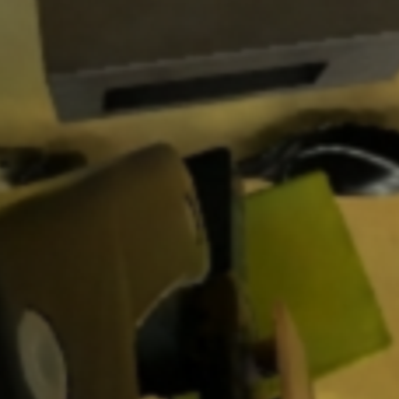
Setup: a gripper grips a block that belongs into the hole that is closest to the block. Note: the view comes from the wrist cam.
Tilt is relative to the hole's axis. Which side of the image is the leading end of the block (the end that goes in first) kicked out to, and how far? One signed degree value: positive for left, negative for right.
12°
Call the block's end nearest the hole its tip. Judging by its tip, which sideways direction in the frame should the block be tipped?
Right
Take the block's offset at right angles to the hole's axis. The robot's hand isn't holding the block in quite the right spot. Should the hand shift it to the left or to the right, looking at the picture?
It should shift it to the right.
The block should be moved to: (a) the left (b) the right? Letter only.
b
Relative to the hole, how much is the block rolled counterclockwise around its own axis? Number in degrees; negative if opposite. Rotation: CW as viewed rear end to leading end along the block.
10
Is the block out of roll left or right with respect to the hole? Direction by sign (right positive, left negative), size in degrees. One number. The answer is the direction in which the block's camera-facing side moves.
-10
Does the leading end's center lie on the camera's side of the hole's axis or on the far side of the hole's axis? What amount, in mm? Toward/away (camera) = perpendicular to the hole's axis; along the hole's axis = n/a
Hard to tell from this view: probably between 8 mm to the camera's side and 2 mm to the far side. A closer look or another angle would help.
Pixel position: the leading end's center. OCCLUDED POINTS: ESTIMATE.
x=219, y=207
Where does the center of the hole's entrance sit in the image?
x=213, y=86
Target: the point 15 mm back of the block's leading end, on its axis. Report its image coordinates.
x=255, y=301
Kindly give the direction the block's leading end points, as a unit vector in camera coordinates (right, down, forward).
[-0.35, -0.91, 0.19]
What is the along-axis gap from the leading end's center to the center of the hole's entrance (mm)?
19 mm
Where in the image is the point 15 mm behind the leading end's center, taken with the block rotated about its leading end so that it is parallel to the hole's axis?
x=235, y=306
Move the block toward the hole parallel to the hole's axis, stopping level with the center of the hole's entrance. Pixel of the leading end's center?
x=200, y=83
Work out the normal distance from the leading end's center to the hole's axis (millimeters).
4 mm
